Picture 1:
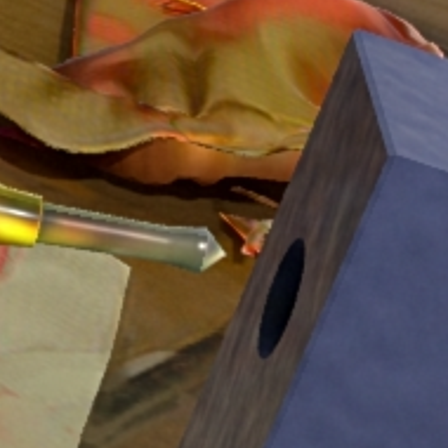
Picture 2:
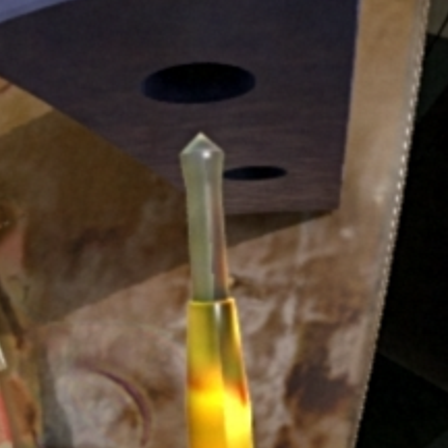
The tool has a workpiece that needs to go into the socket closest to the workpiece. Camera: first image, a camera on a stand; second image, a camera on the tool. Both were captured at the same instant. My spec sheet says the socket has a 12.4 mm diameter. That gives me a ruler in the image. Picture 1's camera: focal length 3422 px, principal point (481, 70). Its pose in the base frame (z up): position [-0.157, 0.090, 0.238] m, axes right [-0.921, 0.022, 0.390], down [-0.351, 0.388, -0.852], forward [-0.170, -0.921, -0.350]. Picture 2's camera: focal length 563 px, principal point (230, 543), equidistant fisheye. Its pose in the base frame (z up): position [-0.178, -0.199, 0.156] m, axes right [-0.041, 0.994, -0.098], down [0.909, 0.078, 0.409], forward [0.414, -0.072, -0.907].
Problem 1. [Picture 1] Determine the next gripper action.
Swing the workpiece's rear end 8° up in the image and 5° closer to the camera, pivoting on its leading end. Shift the workpiece 2.4 mm down in the image. Then slide it straight in.
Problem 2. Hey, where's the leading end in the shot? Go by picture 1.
(225, 255)
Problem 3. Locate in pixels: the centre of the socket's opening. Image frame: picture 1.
(281, 298)
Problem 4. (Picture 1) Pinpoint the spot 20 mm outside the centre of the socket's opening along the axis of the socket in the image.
(88, 237)
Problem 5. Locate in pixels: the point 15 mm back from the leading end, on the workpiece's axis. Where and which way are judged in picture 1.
(73, 228)
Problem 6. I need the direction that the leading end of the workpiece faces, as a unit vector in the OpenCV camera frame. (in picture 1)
[0.97, 0.18, 0.18]
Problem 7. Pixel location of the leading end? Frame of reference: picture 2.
(200, 132)
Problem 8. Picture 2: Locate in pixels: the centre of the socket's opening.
(198, 84)
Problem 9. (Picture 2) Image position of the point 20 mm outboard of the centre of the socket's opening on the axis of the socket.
(208, 254)
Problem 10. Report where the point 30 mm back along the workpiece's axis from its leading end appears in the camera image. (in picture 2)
(217, 400)
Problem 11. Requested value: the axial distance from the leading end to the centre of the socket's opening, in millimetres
6.9 mm
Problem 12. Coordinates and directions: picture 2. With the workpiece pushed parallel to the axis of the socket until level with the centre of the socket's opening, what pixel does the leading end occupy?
(196, 75)
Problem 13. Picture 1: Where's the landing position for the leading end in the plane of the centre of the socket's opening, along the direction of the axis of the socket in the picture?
(292, 276)
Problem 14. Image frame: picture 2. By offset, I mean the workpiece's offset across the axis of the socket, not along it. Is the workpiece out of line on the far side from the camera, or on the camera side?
On the camera side, 2.8 mm.
